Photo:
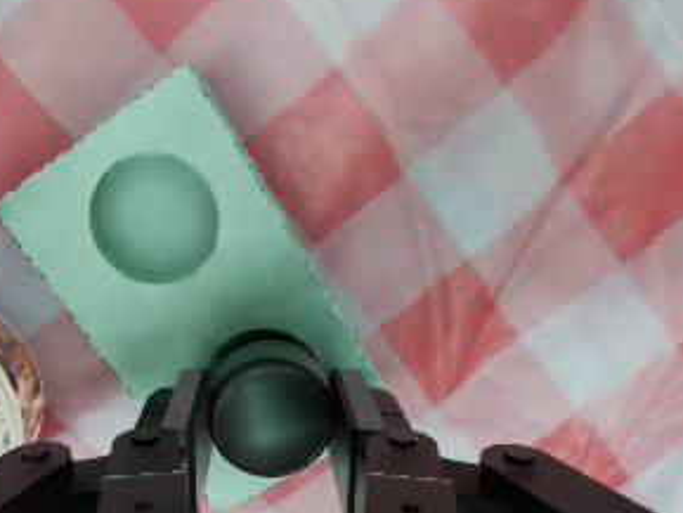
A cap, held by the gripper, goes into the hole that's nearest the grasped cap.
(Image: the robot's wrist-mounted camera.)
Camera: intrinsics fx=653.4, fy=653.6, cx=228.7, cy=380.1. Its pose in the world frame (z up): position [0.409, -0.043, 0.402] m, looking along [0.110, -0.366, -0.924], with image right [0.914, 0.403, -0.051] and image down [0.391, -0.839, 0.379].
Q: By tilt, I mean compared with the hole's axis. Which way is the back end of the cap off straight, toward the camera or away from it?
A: Toward the camera, by 5°.
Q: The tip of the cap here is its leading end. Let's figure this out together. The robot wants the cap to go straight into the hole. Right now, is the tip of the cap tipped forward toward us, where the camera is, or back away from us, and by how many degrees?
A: Back away from us, 5 degrees.
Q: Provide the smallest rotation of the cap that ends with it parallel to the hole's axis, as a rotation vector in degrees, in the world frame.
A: [5, 2, 0]
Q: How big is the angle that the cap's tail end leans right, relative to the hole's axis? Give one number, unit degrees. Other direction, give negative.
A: 0
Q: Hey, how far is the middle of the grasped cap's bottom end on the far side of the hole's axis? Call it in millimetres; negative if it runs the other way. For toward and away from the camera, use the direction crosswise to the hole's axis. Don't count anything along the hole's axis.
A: 1.9
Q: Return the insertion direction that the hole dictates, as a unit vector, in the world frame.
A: [0.00, 0.00, -1.00]
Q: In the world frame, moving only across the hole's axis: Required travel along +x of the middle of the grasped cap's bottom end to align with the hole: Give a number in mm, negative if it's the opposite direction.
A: -2.3
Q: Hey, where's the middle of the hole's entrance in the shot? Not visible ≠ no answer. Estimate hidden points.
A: (263, 385)
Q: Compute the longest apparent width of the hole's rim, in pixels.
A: 120 px
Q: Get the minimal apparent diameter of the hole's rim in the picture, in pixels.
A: 110 px
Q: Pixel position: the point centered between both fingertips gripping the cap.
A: (270, 416)
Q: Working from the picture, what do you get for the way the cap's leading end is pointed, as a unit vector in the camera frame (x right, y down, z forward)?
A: [0.05, -0.30, 0.95]
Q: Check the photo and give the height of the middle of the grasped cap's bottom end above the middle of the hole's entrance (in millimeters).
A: 3.0 mm
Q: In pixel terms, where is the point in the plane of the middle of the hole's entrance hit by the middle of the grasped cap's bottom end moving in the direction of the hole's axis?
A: (270, 392)
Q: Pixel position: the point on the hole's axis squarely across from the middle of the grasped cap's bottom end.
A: (263, 390)
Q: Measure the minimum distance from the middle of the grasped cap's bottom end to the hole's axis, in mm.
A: 2.5 mm
